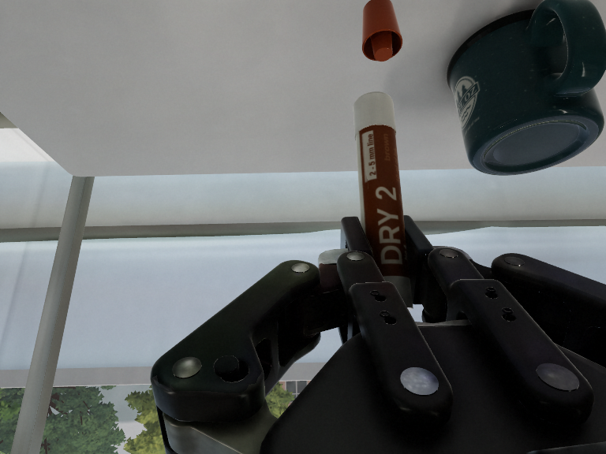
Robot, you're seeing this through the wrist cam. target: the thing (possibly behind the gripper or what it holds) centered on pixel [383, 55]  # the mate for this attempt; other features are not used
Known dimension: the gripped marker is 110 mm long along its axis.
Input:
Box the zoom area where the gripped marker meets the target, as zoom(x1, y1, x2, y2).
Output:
zoom(280, 20, 450, 190)
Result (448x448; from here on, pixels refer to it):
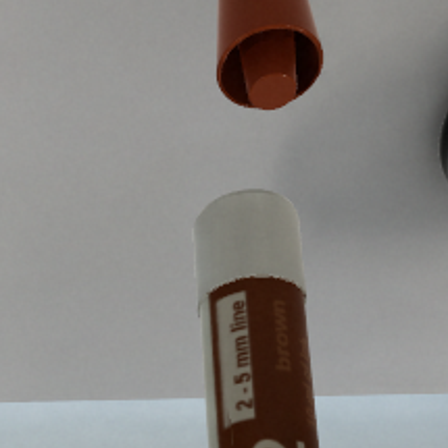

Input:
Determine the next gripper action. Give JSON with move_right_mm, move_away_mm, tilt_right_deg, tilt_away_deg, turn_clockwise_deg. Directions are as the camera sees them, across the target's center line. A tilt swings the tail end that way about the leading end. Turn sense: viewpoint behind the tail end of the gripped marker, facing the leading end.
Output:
{"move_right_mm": 7.2, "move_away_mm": -0.2, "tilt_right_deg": 1, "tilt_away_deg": -1, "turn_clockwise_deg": 0}
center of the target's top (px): (272, 93)
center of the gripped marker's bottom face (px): (244, 221)
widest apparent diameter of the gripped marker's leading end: 107 px
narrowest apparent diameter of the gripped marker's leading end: 64 px
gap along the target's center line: 0.0259 m
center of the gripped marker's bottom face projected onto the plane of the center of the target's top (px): (231, 102)
